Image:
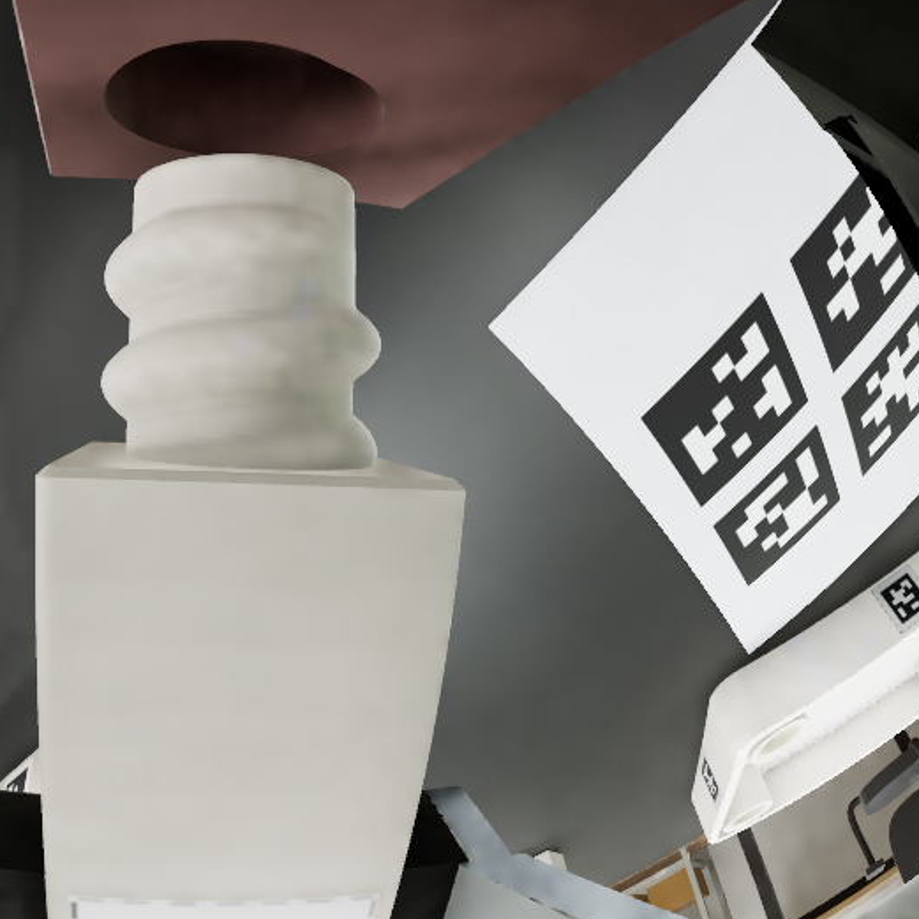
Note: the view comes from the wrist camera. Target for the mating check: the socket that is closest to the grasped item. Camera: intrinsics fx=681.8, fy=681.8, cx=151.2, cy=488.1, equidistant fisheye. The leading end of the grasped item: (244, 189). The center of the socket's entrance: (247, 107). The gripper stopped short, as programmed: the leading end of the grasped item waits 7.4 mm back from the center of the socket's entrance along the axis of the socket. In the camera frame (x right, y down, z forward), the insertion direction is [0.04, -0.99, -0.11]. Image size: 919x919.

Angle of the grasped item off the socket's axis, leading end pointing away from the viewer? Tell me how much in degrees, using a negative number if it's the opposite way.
-1
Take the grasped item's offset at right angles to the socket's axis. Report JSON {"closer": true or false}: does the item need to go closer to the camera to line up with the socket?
{"closer": true}
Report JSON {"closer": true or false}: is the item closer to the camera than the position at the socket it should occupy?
{"closer": false}
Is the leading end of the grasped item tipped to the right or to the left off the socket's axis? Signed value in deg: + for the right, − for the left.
-1
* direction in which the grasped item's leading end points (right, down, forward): [0.03, -0.99, -0.13]
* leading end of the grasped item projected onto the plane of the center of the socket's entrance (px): (245, 119)
